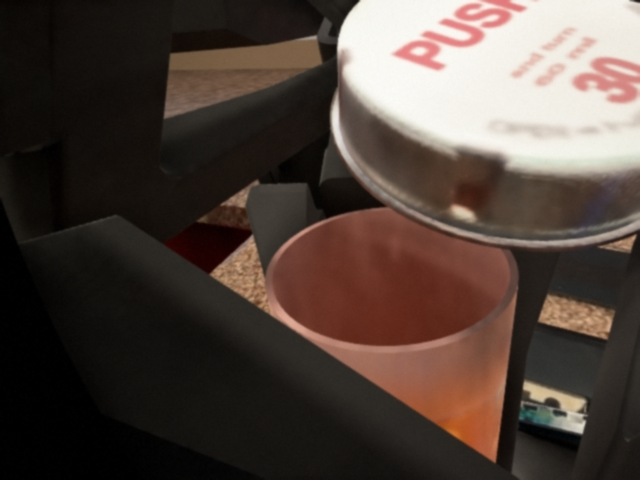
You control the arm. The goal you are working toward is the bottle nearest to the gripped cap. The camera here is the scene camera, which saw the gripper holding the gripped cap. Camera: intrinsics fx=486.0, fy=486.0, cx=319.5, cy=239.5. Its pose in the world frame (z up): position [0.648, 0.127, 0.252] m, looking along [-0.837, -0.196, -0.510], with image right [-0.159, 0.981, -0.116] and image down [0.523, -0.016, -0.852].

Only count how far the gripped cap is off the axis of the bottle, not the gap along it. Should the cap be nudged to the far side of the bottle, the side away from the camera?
No
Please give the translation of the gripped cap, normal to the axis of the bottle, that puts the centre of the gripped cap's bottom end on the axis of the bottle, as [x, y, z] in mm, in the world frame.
[4.8, -20.7, 0.0]
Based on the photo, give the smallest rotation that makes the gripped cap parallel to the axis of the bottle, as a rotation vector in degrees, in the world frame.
[7, -19, 0]
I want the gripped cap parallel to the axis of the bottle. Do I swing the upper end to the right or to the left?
left
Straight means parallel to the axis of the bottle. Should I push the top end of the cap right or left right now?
Left
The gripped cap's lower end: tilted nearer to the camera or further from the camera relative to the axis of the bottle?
further
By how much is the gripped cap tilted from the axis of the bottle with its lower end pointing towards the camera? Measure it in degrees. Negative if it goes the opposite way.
-19
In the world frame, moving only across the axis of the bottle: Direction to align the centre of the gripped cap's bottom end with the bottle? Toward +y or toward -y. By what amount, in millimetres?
-y, 20.7 mm
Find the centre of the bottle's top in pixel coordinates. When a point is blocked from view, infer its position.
(386,264)
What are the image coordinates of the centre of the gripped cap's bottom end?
(501,115)
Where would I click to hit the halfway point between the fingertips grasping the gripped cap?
(520,98)
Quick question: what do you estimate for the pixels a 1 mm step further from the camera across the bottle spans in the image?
2.8
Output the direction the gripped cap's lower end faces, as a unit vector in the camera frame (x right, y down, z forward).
[0.04, 0.63, 0.78]
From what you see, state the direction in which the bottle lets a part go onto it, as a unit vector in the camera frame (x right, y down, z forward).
[0.12, 0.85, 0.51]
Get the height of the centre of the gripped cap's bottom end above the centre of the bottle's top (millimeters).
27.7 mm
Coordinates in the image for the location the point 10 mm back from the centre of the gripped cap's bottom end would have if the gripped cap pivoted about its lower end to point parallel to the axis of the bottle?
(505,55)
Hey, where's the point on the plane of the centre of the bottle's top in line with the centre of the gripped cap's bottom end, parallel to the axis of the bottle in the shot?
(490,250)
